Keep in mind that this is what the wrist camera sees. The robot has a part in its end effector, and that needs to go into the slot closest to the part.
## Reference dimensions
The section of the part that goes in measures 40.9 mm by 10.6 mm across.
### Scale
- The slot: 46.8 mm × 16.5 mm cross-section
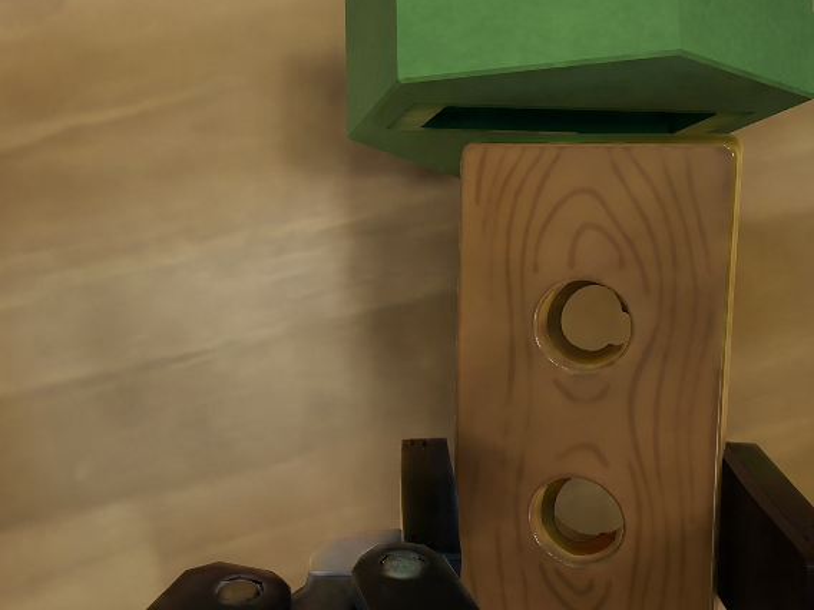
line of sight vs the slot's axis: 77°
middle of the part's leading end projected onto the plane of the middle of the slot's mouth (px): [595, 90]
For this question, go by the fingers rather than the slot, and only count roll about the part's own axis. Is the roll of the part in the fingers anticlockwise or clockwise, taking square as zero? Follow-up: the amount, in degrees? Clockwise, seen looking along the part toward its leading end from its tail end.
anticlockwise, 24°
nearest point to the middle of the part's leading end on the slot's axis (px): [567, 159]
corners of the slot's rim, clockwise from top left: [420, 127], [446, 104], [718, 113], [670, 135]
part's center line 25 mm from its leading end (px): [592, 298]
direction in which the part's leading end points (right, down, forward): [0.00, -0.99, -0.13]
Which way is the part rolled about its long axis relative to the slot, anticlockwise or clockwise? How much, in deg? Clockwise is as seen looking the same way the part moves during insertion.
anticlockwise, 36°
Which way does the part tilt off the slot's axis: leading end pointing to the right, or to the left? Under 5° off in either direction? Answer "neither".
neither
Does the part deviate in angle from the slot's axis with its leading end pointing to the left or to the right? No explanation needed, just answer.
right
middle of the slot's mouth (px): [566, 120]
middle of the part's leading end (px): [597, 133]
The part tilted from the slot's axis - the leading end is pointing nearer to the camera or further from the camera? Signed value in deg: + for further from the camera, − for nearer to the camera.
-12
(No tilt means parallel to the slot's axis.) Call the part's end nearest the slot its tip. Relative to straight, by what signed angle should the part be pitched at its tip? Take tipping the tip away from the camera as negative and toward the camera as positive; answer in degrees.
-12°
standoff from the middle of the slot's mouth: 6.6 mm
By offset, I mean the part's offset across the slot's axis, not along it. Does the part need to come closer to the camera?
No.
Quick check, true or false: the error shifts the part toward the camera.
True
